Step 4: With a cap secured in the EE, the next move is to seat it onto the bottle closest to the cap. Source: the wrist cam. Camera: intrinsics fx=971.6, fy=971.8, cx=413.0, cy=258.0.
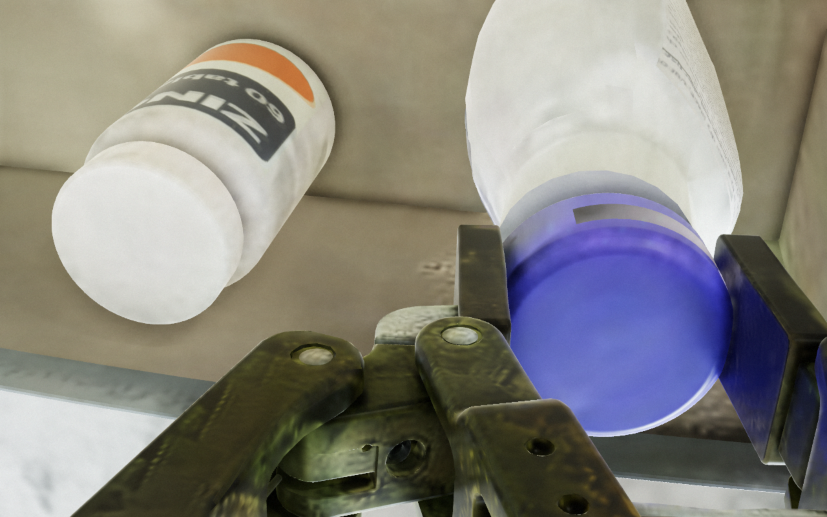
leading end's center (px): (597, 293)
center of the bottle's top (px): (594, 261)
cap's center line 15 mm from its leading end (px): (609, 338)
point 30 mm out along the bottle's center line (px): (589, 355)
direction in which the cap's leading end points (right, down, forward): [0.04, -0.45, 0.89]
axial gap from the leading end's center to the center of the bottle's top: 6 mm
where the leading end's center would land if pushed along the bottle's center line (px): (598, 276)
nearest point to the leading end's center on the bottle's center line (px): (593, 278)

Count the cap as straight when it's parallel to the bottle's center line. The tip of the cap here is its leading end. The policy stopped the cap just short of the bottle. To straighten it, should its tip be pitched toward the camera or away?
Its tip should be pitched toward the camera.

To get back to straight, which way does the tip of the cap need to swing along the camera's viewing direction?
Toward the camera

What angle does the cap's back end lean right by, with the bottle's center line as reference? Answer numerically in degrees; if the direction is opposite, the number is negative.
9

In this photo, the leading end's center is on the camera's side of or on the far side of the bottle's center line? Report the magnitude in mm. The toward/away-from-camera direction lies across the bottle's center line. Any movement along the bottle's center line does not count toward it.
far side, 3 mm
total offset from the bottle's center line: 3 mm
